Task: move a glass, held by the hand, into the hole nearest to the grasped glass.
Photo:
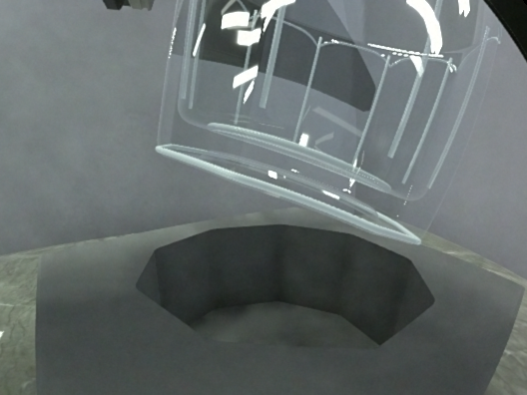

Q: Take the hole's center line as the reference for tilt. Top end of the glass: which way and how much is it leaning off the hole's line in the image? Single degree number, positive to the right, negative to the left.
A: 18°
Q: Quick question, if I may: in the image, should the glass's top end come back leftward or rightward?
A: It should come back 18° leftward.
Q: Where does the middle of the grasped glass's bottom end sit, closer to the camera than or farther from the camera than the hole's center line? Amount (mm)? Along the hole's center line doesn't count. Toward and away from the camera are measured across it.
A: Farther, 0.6 mm
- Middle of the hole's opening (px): [286, 260]
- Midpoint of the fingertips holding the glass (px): [452, 74]
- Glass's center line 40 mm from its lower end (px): [333, 34]
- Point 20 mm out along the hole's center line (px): [288, 179]
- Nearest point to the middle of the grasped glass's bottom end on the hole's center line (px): [288, 187]
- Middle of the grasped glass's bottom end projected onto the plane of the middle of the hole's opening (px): [287, 259]
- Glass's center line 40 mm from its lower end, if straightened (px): [279, 23]
